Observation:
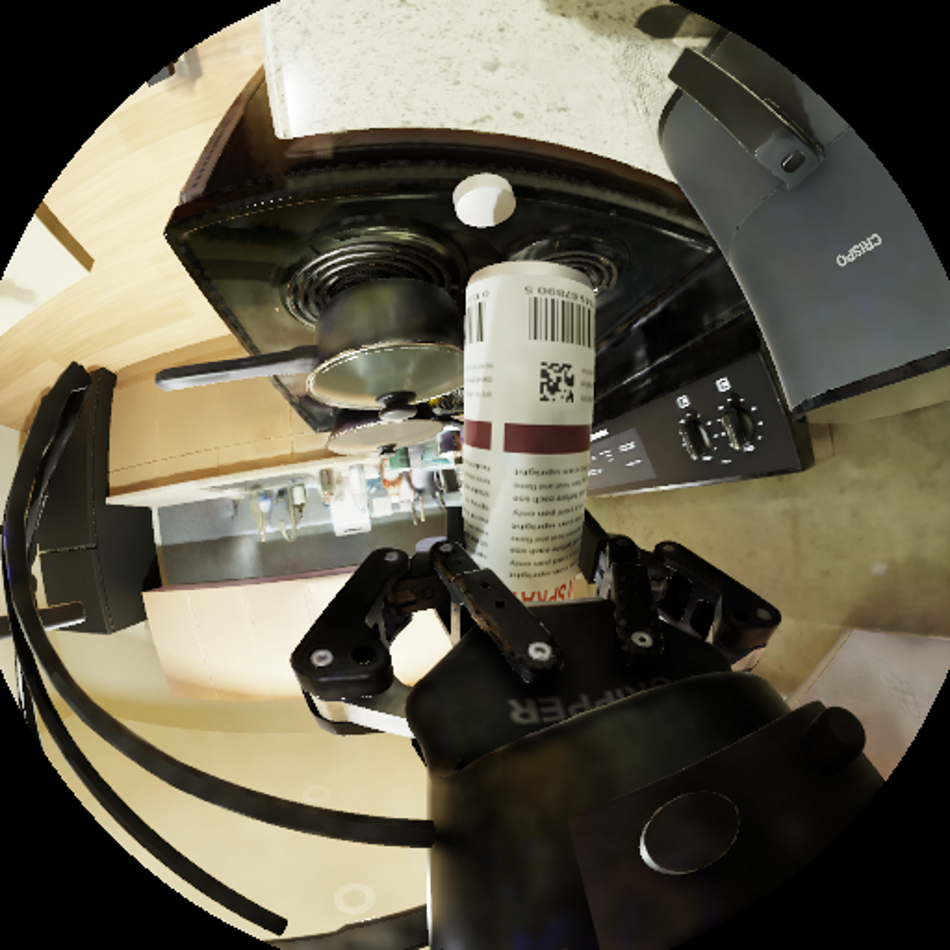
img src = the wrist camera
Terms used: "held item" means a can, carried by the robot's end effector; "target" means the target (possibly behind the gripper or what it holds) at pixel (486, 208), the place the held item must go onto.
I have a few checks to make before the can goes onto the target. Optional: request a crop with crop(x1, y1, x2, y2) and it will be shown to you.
crop(340, 60, 730, 450)
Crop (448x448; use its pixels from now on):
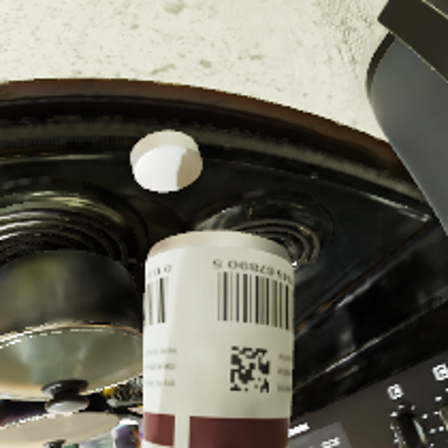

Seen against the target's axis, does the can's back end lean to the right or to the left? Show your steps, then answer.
Leading end at (219, 253)
50 mm back along its center line: (217, 387)
If it were straight, that would be at (252, 379)
The difference has a component of 36.4 px to the left
At about 2.92 px/mm, that's 36.4 / 2.92 = 12.5 mm
Its back end leans asin(12.5 / 50) = 14° that way, so its leading end points to the right
Answer: left

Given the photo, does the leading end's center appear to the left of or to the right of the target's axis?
right

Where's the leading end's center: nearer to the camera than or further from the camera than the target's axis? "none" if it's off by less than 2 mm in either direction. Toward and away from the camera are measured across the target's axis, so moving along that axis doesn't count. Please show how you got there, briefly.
Leading end at (219, 253), target at (168, 170)
Gap along the axis ≈ 34.8 mm
Pushed straight on, it lands at (198, 189)
Its miss has a component of 25.8 px further from the camera
Scale that way ≈ 1.69 px/mm
Offset = 25.8 / 1.69 = 15.3 mm
Answer: further

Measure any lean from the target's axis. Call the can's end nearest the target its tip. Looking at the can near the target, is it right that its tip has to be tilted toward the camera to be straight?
No

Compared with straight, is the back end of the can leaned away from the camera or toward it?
Away from the camera
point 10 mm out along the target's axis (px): (174, 187)
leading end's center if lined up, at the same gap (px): (188, 236)
